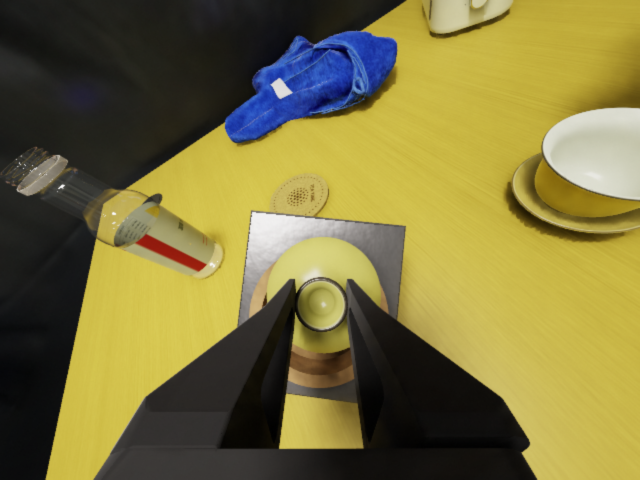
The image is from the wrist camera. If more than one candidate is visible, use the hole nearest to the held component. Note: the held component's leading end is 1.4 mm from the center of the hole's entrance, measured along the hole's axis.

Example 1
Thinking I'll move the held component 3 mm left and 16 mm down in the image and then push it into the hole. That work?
Yes. It's already straight, so go ahead.
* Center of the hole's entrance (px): (318, 316)
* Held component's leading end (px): (323, 293)
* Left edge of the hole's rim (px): (261, 315)
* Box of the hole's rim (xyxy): [261, 259, 375, 374]
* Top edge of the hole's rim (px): (318, 258)
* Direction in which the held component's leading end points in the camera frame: [0.05, 0.07, 1.00]
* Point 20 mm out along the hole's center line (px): (316, 327)
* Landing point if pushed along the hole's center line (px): (323, 292)
